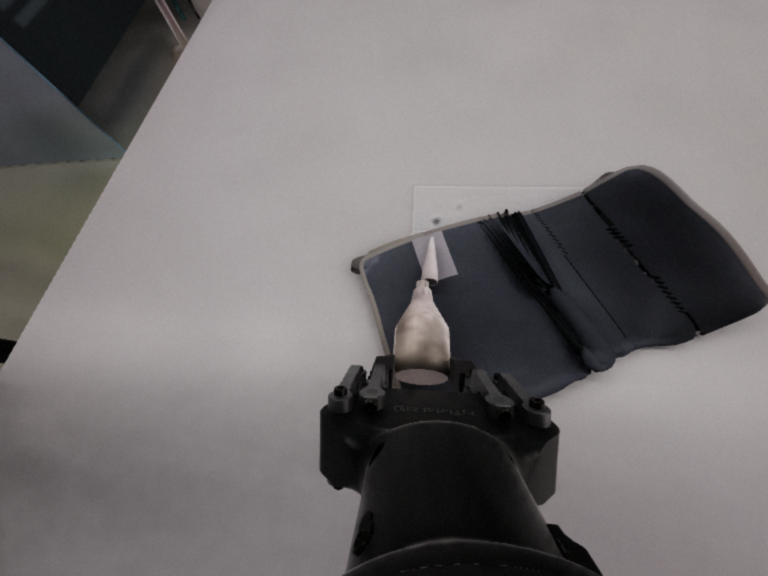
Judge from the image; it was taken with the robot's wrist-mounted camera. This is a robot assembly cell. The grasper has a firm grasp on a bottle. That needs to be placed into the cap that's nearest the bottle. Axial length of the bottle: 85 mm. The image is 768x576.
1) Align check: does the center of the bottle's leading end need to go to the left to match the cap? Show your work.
Leading end at (422, 283), cap at (429, 282)
Gap along the axis ≈ 5.4 mm
Pushed straight in, it lands at (423, 278)
Its miss has a component of 6.6 px to the left
Scale that way ≈ 1.09 px/mm
Offset = 6.6 / 1.09 = 6.1 mm
Answer: no

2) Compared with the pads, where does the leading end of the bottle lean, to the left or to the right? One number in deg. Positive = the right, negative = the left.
1

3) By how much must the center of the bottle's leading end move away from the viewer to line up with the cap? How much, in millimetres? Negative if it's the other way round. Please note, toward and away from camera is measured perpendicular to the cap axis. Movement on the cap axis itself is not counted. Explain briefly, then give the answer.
Leading end at (422, 283), cap at (429, 282)
Gap along the axis ≈ 5.4 mm
Pushed straight in, it lands at (423, 278)
Its miss has a component of 3.9 px toward the viewer
Scale that way ≈ 0.5 px/mm
Offset = 3.9 / 0.5 = 7.8 mm
Answer: 7.8

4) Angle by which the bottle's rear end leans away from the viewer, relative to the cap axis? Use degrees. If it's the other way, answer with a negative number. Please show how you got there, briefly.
If it were straight, the bottle would be seen about 63° from end-on
It's seen about 55° from end-on
Its rear end leans 63 - 55 = 8° toward the viewer, so its leading end points away from the viewer
Answer: -8

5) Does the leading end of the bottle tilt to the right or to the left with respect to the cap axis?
left

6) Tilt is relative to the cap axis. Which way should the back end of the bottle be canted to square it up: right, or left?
It should be canted left.
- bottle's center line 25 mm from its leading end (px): (422, 307)
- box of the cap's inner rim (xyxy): [422, 278, 436, 285]
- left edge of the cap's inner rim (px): (422, 281)
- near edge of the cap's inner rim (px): (429, 278)
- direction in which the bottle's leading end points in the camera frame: [0.09, -0.83, 0.55]
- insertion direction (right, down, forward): [0.12, -0.90, 0.43]
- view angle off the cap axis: 63°
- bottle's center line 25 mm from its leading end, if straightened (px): (420, 308)
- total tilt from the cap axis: 9°
